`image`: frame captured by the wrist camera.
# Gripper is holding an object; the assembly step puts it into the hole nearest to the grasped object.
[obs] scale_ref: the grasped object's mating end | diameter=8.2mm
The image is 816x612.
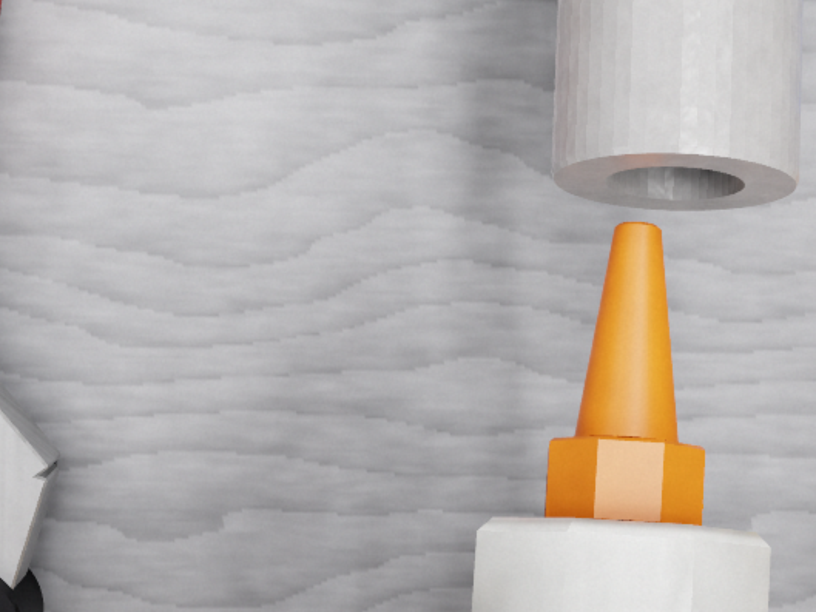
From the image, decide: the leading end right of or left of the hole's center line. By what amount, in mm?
3.0 mm left
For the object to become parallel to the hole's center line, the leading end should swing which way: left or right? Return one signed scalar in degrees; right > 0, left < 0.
-1
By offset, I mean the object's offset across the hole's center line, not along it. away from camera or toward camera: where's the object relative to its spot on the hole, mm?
away from camera, 1.5 mm
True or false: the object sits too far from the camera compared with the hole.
True
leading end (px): (638, 226)
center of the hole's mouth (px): (674, 183)
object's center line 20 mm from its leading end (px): (625, 456)
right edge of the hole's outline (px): (745, 186)
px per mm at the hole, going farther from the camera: 2.8
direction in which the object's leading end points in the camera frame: [0.05, -0.99, 0.13]
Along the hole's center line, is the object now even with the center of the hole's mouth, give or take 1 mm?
no
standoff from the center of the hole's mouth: 3.4 mm
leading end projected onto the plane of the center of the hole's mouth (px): (639, 186)
